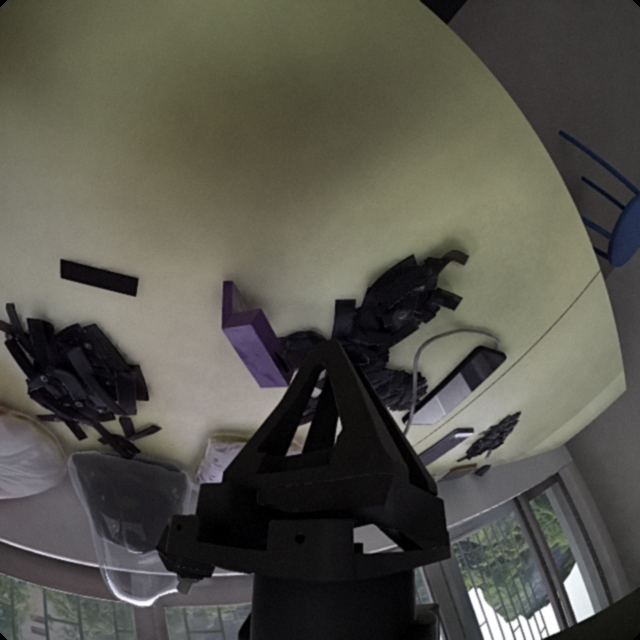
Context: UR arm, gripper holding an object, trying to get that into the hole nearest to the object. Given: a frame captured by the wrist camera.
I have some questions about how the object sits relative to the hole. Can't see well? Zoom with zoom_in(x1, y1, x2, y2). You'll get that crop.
zoom_in(250, 270, 390, 410)
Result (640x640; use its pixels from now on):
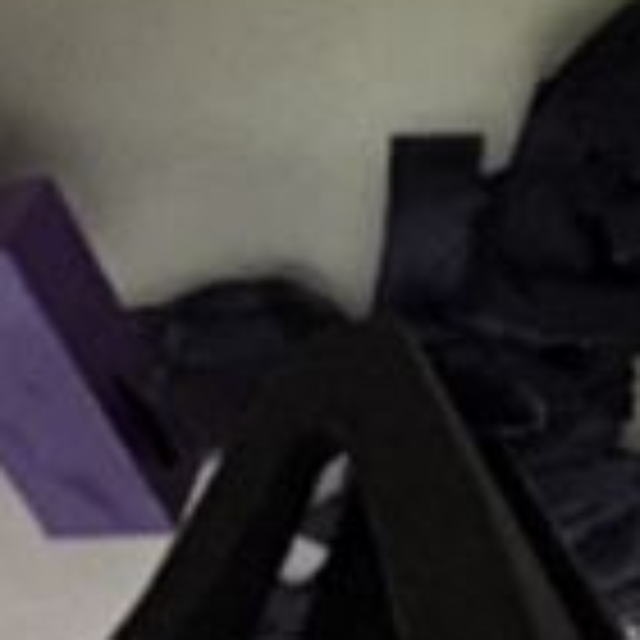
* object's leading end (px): (169, 416)
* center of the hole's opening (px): (146, 418)
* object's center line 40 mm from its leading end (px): (455, 393)
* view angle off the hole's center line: 59°
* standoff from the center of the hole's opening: 3 mm
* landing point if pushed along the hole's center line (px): (148, 418)

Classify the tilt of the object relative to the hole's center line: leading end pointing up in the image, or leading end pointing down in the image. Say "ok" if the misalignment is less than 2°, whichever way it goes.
ok

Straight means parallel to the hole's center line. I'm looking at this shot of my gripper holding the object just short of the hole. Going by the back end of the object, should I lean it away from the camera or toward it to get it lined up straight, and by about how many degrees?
Away from the camera, 10°

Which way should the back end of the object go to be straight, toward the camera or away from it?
Away from the camera, by 10°.
